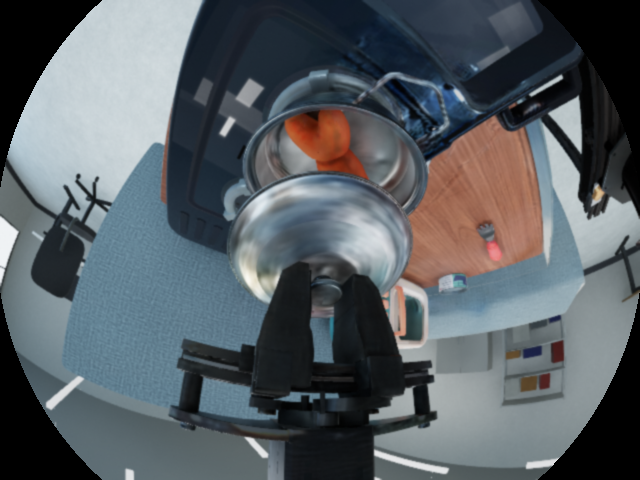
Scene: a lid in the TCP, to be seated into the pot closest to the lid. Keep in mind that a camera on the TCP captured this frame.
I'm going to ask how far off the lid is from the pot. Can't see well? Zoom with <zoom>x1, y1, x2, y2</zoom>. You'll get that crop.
<zoom>120, 0, 500, 380</zoom>
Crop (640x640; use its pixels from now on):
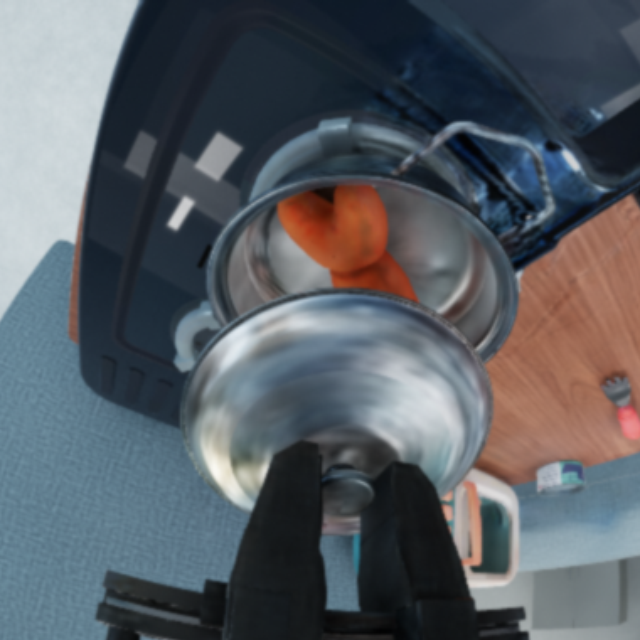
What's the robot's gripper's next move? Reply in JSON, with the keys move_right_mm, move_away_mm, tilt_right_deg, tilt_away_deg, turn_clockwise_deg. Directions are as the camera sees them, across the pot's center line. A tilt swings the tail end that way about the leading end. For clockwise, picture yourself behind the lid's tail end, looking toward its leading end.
{"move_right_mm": 1.4, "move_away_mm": -13.7, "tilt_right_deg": -8, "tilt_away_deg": 25, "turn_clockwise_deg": 0}
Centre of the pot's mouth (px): [359, 316]
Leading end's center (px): [339, 438]
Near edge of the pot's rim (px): [375, 179]
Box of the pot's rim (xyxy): [211, 179, 512, 393]
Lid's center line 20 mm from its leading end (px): [343, 489]
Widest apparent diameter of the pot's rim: 302 px
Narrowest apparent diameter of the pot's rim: 212 px
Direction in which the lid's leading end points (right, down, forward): [-0.05, -0.60, 0.80]
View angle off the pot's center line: 48°
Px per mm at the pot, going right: 3.1
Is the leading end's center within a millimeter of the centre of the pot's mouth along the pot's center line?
No
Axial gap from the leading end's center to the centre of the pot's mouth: 36.6 mm
